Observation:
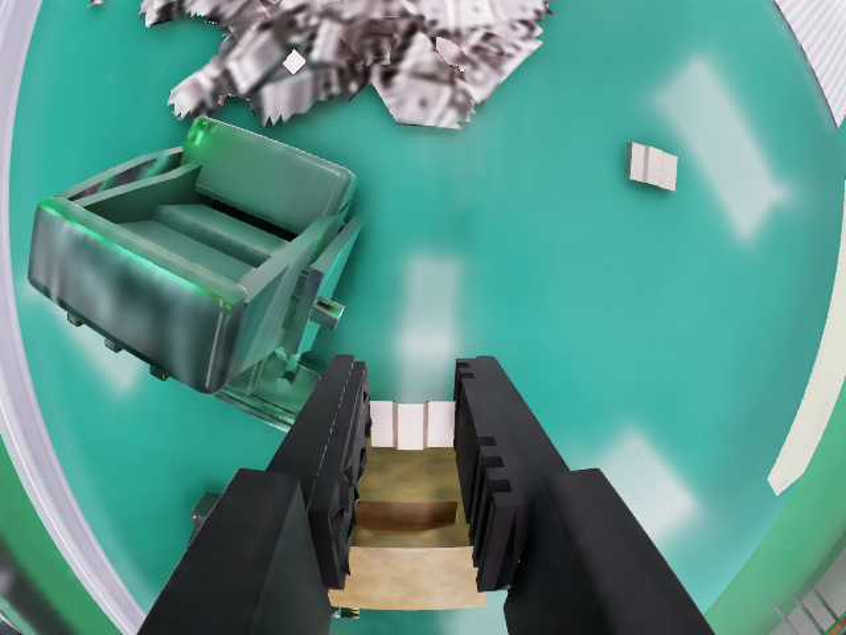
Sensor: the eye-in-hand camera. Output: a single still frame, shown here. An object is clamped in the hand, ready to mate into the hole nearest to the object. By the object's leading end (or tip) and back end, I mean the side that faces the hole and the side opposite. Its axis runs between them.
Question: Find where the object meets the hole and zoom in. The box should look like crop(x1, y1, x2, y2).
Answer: crop(330, 380, 570, 620)
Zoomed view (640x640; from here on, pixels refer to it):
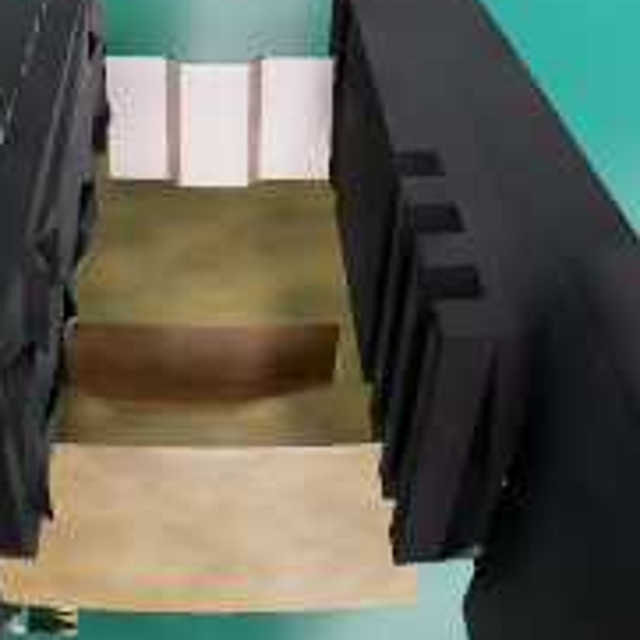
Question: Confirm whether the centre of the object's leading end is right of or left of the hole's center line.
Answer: Right
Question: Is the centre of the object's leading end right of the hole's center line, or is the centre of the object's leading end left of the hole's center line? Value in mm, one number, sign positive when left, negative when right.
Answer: -3
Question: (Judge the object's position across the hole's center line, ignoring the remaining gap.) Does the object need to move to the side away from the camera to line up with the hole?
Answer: No
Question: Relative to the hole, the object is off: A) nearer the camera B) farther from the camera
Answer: B
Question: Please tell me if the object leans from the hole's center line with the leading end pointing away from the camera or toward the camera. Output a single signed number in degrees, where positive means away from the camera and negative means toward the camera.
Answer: +0.2
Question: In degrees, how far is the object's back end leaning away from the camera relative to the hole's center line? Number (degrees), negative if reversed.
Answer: -0.2
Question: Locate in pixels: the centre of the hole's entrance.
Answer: (187, 365)
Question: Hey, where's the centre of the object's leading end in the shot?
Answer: (223, 174)
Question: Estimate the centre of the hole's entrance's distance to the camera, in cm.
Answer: 7.7 cm
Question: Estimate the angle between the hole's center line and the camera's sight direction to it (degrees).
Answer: 43.8°
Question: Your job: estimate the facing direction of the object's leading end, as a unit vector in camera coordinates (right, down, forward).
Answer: [-0.02, 0.96, 0.28]
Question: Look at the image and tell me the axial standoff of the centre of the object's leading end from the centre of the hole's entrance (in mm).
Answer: 12 mm
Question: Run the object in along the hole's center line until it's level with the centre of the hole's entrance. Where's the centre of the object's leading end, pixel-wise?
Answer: (222, 297)
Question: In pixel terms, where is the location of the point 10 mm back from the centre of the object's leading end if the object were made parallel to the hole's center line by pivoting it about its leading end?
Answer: (225, 55)
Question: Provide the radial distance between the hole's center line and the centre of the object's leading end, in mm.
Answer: 8 mm
